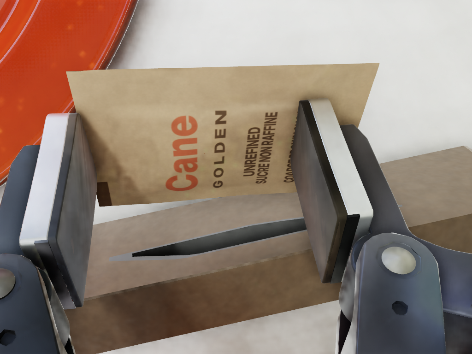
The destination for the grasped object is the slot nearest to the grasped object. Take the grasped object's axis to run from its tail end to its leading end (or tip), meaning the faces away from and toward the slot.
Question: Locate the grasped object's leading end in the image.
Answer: (222, 197)
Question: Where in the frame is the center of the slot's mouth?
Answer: (255, 232)
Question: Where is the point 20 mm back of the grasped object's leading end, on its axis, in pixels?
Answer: (224, 144)
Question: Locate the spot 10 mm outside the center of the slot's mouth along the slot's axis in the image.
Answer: (249, 202)
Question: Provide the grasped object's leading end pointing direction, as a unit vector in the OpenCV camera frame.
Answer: [-0.05, 0.66, 0.75]
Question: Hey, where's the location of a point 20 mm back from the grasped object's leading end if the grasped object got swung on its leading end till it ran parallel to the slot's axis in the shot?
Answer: (207, 128)
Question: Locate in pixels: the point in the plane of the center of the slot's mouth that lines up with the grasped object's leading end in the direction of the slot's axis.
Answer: (230, 235)
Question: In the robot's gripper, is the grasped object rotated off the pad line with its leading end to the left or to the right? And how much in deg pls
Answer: 2 deg left
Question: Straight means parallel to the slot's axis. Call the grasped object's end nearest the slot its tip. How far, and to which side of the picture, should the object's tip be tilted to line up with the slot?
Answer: 10° to the right
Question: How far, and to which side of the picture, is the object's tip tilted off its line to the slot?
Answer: 10° to the left
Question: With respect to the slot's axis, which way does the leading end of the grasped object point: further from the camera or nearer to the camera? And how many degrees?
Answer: 22 deg further
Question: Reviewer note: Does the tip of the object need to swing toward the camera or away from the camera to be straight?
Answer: The tip needs to swing 22° toward the camera.
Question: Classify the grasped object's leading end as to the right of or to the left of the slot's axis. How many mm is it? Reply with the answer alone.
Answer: 7 mm left
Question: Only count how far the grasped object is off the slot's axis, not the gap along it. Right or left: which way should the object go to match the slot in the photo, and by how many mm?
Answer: Right, 7 mm
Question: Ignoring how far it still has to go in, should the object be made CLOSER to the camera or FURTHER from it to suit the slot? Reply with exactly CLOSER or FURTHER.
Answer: CLOSER
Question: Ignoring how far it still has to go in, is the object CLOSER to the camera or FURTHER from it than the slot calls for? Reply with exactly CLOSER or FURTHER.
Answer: FURTHER
